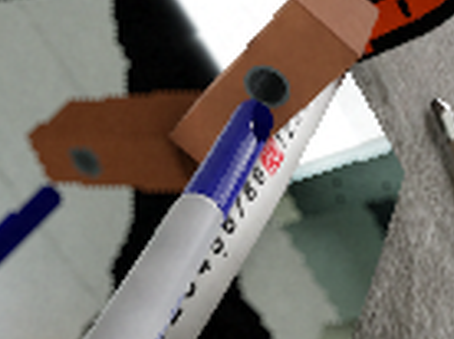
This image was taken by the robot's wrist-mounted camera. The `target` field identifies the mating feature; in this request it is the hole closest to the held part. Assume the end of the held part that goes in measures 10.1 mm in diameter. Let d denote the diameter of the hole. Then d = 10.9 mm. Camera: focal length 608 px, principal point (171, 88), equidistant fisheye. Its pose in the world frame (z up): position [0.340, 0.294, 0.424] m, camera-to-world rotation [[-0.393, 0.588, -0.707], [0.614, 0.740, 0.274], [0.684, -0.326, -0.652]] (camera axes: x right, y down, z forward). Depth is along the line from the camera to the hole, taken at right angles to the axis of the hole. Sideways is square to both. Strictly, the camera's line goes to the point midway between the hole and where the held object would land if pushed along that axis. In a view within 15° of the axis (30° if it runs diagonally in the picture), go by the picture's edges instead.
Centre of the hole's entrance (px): (266, 86)
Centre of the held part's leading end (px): (255, 117)
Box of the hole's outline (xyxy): [248, 69, 285, 103]
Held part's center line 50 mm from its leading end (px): (177, 251)
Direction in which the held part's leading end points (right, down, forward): [0.39, -0.45, 0.80]
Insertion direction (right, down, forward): [0.45, -0.51, 0.73]
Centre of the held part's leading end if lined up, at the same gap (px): (243, 122)
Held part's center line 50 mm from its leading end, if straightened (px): (160, 261)
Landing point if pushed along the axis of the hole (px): (277, 81)
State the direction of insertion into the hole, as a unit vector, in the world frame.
[-1.00, 0.10, 0.00]
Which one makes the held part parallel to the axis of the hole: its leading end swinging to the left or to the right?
Right
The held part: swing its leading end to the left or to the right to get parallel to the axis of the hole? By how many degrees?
Right, 2°
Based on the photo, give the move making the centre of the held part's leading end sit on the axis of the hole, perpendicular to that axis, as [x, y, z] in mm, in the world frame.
[0.0, 0.2, -3.9]
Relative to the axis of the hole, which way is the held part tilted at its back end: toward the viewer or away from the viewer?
Toward
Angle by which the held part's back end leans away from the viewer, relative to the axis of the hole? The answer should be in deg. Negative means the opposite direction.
-6
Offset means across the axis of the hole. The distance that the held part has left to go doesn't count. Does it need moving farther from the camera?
Yes.
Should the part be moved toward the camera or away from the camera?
away from the camera
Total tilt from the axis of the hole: 7°
